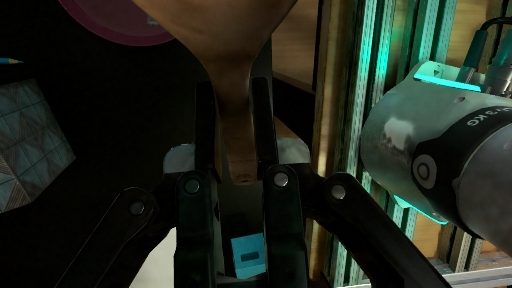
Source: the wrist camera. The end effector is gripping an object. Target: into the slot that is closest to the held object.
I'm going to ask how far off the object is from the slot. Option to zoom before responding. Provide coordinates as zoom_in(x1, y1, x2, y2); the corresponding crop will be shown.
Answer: zoom_in(130, 68, 350, 288)
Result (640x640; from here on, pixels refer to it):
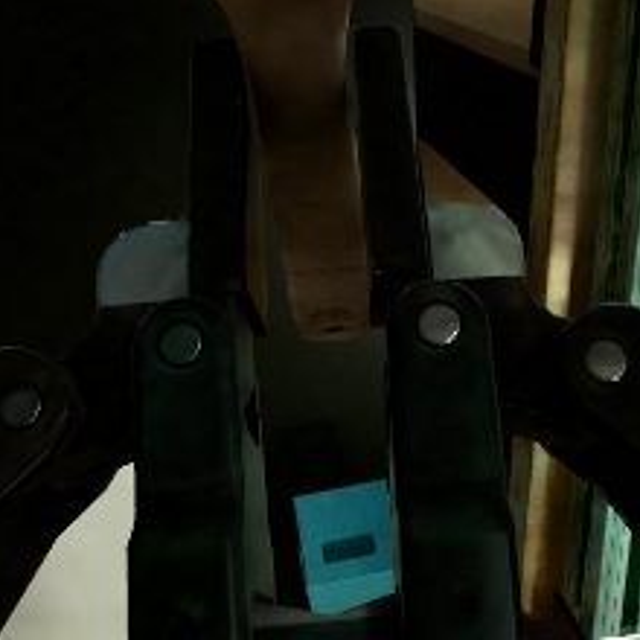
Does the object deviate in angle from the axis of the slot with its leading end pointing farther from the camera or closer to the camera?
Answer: farther
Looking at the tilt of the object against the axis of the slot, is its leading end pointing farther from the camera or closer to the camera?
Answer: farther
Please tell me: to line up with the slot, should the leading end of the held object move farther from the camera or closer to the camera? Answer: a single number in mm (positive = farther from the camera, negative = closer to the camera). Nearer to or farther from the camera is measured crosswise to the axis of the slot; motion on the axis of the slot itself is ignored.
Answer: +2
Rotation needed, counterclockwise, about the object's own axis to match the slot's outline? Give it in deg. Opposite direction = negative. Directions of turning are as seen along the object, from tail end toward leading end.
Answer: +7
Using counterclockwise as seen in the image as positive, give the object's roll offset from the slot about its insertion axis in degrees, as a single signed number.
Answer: -7
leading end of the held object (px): (335, 329)
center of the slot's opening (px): (348, 548)
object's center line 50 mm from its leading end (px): (330, 295)
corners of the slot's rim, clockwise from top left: (320, 543), (372, 532), (376, 553), (323, 564)
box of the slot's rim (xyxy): [320, 532, 376, 564]
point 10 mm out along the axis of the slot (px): (347, 539)
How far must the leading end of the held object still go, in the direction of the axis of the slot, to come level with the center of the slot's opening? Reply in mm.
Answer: Can't tell exactly at this size: roughly 148 to 196 mm. A closer look would help.
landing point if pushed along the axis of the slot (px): (349, 551)
